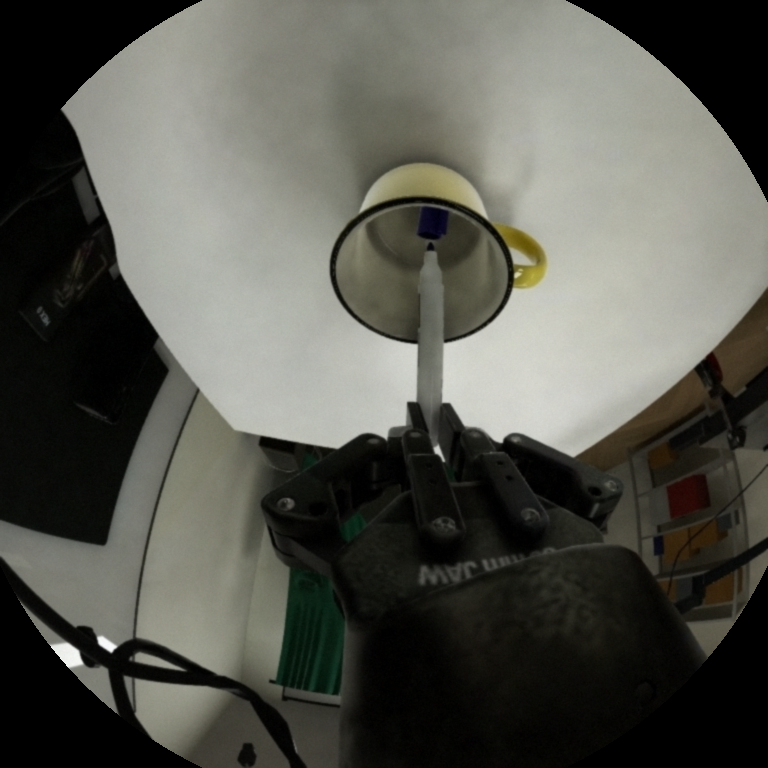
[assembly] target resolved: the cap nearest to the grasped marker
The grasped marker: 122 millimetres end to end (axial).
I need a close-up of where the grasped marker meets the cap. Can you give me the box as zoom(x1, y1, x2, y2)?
zoom(400, 200, 500, 300)
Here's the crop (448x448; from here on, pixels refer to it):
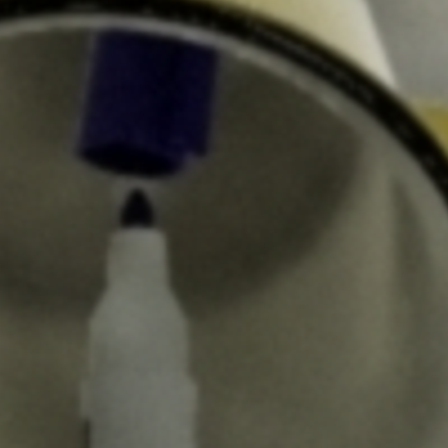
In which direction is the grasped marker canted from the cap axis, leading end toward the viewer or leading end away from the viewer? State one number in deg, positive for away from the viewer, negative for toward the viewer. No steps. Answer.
7
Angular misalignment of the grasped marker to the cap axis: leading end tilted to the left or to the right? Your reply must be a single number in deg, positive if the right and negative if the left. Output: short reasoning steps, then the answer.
Leading end at (136, 188)
30 mm back along its center line: (139, 395)
If it were straight, that would be at (105, 398)
The difference has a component of 32.3 px to the right
At about 7.62 px/mm, that's 32.3 / 7.62 = 4.2 mm
Its tail end leans asin(4.2 / 30) = 8° that way, so its leading end points to the left
=> -8
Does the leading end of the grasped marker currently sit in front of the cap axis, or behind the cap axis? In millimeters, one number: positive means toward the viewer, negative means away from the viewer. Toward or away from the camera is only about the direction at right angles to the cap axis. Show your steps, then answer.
Leading end at (136, 188), cap at (129, 160)
Gap along the axis ≈ 4.6 mm
Pushed straight in, it lands at (141, 157)
Its miss has a component of 5.1 px toward the viewer
Scale that way ≈ 2.34 px/mm
Offset = 5.1 / 2.34 = 2.2 mm
=> 2.2
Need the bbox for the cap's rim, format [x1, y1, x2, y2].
[82, 143, 177, 177]
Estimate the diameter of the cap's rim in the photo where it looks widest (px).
97 px
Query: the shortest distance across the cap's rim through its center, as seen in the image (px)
30 px
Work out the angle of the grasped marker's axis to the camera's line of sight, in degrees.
65°
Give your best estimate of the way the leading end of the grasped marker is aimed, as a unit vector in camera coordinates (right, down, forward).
[0.02, -1.00, -0.06]
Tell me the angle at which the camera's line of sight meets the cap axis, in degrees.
71°
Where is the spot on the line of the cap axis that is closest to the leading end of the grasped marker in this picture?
(125, 191)
